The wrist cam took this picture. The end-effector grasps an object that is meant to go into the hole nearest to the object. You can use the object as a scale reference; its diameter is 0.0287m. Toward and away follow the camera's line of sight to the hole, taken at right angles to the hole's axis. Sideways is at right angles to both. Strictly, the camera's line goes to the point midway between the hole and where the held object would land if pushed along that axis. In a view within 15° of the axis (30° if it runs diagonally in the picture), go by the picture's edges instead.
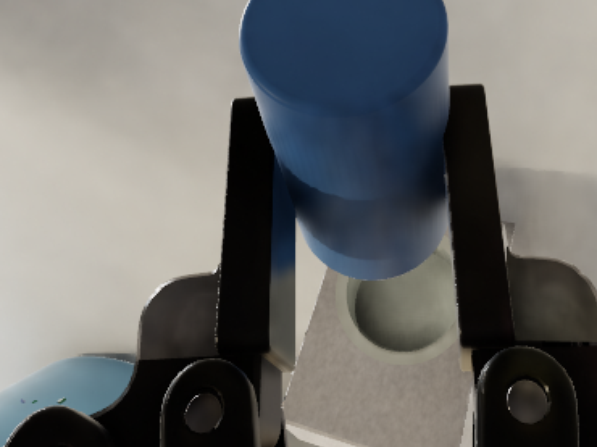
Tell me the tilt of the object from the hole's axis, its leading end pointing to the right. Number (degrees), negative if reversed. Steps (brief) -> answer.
Leading end at [373, 206]
50 mm back along its center line: [347, 53]
If it were straight, that would be at [307, 57]
The difference has a component of 37.2 px to the right
At about 6.99 px/mm, that's 37.2 / 6.99 = 5.3 mm
Its rear end leans asin(5.3 / 50) = 6° that way, so its leading end points to the left
So: -6
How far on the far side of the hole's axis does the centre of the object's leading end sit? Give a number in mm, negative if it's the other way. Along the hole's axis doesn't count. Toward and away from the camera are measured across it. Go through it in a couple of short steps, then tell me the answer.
Leading end at [373, 206], hole at [403, 290]
Gap along the axis ≈ 63.5 mm
Pushed straight in, it lands at [422, 316]
Its miss has a component of 32.3 px nearer to the camera
Scale that way ≈ 4.08 px/mm
Offset = 32.3 / 4.08 = 7.9 mm
So: -7.9
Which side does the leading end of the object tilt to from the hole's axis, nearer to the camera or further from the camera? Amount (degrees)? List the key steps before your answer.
Leading end at [373, 206]
50 mm back along its center line: [347, 53]
If it were straight, that would be at [307, 57]
The difference has a component of 11.7 px nearer to the camera
At about 5.58 px/mm, that's 11.7 / 5.58 = 2.1 mm
Its rear end leans asin(2.1 / 50) = 2° that way, so its leading end points further from the camera
So: 2° further
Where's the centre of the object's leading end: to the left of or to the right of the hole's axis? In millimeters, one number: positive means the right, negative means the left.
1.7
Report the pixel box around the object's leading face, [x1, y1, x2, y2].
[298, 138, 450, 282]
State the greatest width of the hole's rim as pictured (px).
119
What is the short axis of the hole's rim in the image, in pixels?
114
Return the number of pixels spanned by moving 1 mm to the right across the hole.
4.0
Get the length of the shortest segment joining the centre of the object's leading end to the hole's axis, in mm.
8.1
